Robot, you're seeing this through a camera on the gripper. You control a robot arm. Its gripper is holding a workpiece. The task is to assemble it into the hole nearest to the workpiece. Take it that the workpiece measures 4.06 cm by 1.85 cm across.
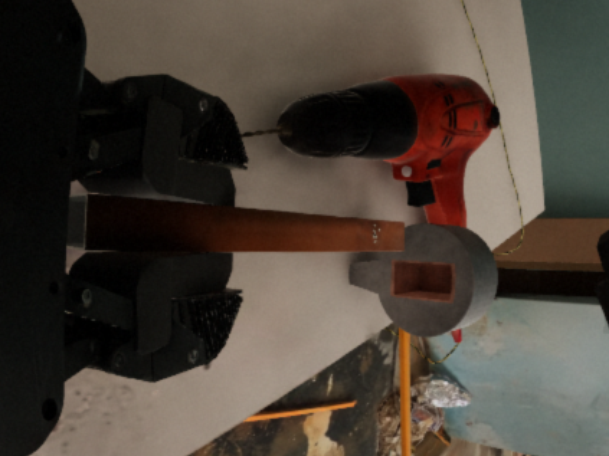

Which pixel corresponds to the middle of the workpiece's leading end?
[377, 235]
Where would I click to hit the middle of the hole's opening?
[421, 280]
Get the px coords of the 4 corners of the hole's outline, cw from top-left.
[394, 261], [452, 265], [451, 301], [393, 294]
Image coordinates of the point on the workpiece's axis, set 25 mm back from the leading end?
[355, 235]
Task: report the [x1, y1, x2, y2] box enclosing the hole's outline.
[393, 261, 452, 301]
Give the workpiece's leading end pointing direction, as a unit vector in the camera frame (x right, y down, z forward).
[0.54, 0.05, 0.84]
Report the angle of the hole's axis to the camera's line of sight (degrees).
32
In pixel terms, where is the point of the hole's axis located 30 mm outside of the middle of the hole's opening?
[396, 283]
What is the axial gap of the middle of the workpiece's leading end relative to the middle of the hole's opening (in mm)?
26.4
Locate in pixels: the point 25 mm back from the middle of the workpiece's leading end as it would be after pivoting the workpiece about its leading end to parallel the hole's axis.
[353, 235]
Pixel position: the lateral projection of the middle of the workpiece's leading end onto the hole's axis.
[400, 283]
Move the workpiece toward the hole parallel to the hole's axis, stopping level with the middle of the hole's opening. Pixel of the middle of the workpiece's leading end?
[400, 236]
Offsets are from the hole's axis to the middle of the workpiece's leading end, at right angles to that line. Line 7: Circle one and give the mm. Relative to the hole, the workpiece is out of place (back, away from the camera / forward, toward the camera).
Back, away from the camera, 15.8 mm
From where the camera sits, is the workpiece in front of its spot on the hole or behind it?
behind
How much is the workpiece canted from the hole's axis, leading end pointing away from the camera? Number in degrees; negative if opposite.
3
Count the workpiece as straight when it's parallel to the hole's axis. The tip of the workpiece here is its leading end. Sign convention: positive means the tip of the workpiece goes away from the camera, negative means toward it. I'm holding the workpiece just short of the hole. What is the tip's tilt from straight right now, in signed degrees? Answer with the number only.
3
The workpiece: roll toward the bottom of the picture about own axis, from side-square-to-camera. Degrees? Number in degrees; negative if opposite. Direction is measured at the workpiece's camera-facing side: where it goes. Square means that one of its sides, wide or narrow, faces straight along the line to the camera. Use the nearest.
0
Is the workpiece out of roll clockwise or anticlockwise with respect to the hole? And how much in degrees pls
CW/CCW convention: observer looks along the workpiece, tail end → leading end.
0°
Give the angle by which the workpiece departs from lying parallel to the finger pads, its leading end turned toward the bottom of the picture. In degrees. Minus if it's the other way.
0
